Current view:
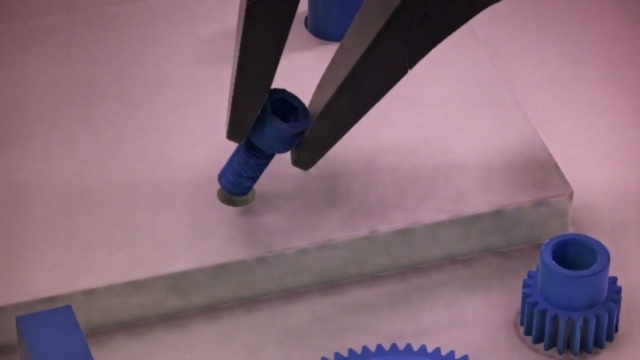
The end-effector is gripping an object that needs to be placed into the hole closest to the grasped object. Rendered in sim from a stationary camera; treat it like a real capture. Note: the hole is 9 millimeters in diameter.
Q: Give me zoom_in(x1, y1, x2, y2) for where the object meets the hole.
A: zoom_in(160, 60, 370, 270)
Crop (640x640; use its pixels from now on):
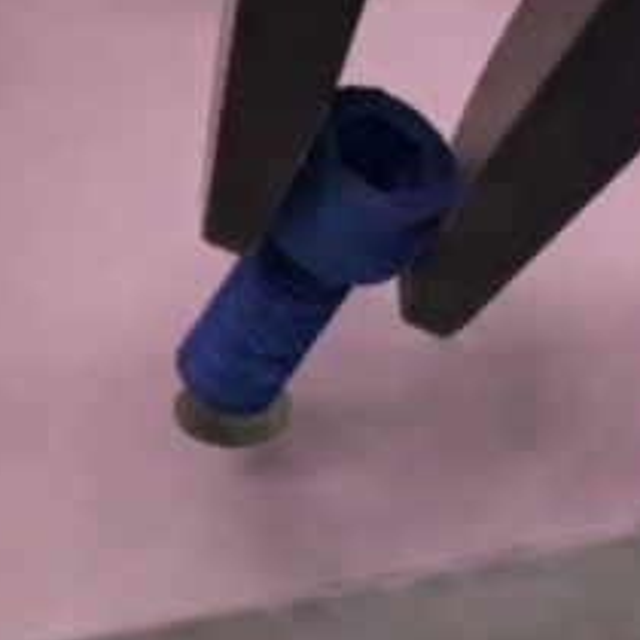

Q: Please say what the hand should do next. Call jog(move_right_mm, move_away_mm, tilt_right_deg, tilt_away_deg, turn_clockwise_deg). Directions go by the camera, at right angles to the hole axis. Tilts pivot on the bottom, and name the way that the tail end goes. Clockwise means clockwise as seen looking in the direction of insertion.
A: jog(0.7, 3.3, -25, 12, 0)
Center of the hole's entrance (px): (233, 408)
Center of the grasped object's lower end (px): (224, 377)
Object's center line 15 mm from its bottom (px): (308, 258)
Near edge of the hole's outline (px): (234, 445)
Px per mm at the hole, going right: 13.1
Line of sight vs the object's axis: 46°
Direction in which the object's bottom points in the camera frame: [-0.44, 0.58, 0.68]
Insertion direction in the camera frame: [-0.01, 0.78, 0.62]
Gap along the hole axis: 5.7 mm
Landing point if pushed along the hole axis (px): (225, 435)
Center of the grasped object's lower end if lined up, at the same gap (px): (232, 349)
